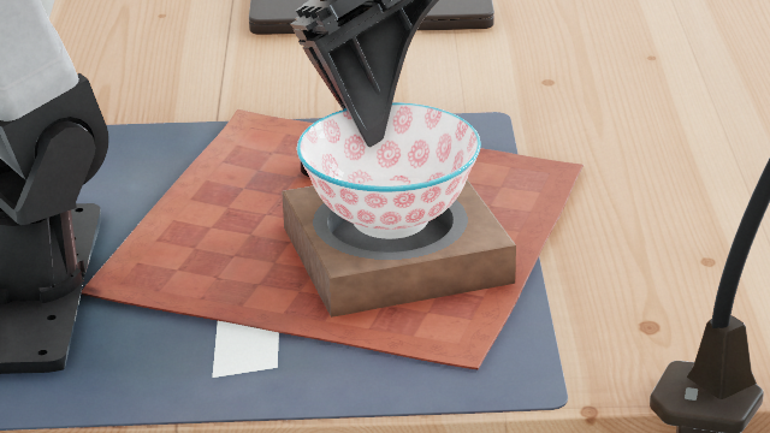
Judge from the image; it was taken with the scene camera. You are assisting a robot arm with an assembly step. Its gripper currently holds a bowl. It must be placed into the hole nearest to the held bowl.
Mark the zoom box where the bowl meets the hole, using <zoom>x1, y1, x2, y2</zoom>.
<zoom>270, 100, 490, 320</zoom>
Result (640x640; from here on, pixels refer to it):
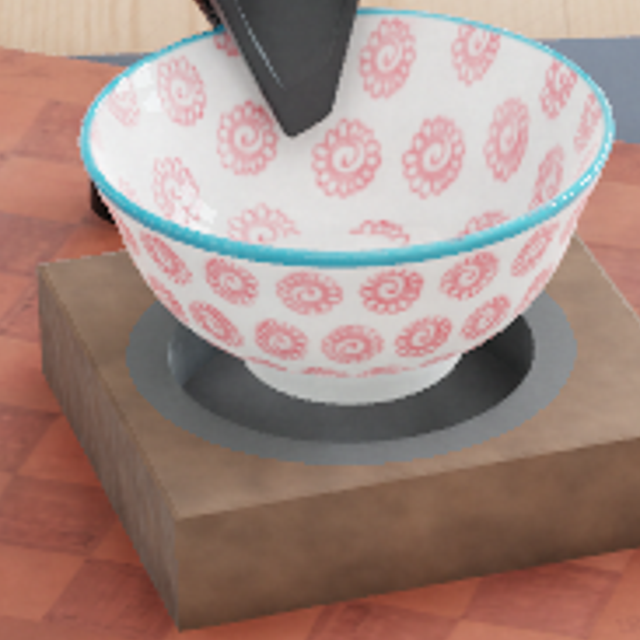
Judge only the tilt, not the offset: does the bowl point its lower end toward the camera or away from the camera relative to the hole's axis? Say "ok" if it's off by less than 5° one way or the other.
ok
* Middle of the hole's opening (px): (351, 348)
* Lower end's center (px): (352, 350)
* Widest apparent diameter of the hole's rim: 366 px
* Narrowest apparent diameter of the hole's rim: 182 px
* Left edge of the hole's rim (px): (167, 352)
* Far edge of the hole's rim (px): (349, 259)
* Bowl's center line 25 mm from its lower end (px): (349, 255)
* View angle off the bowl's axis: 60°
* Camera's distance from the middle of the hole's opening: 121.4 cm
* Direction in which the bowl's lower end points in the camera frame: [0.03, 0.87, 0.50]
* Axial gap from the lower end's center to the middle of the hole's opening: 0.3 mm
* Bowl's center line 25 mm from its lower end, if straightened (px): (350, 255)
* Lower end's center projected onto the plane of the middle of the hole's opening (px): (352, 351)
